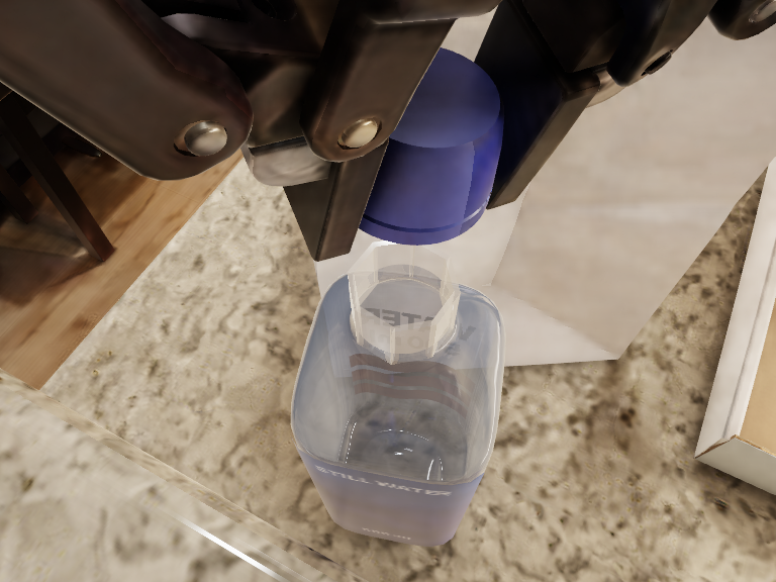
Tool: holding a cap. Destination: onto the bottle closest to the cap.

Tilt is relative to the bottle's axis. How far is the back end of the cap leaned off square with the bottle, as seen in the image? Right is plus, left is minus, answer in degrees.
6°
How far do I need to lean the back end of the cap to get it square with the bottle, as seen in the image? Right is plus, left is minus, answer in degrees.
-6°
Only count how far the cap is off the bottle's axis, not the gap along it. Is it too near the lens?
No
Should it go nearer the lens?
Yes
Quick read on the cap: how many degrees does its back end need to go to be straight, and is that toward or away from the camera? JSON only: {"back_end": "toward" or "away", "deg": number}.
{"back_end": "toward", "deg": 2}
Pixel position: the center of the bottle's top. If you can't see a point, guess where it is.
(403, 282)
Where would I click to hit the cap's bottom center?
(407, 182)
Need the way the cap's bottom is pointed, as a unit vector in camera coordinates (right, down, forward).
[-0.11, 0.53, 0.84]
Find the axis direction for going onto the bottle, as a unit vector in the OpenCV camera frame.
[0.00, 0.51, 0.86]
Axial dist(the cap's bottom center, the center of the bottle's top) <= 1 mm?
No
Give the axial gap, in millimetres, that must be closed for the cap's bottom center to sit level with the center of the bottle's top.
29 mm
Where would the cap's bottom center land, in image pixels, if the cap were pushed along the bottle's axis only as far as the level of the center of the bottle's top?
(404, 265)
